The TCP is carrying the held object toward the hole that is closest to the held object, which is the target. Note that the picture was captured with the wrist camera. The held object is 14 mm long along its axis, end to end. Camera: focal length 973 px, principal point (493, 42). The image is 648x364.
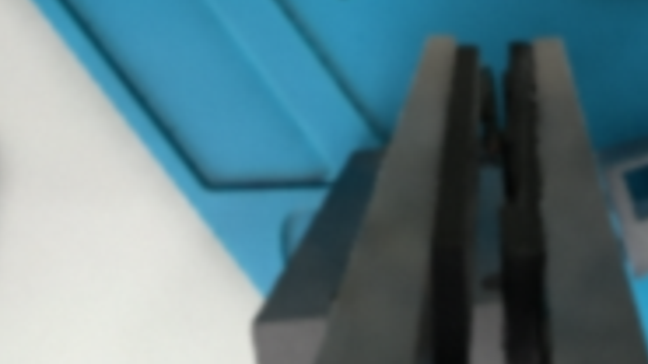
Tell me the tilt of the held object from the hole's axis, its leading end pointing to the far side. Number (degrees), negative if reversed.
0
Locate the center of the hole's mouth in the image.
(505, 281)
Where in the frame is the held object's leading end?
(495, 166)
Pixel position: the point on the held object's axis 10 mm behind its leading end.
(487, 95)
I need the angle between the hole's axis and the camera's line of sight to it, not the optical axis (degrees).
65°
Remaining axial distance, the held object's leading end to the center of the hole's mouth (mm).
15.8 mm
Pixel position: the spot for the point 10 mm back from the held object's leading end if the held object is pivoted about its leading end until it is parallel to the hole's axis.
(487, 95)
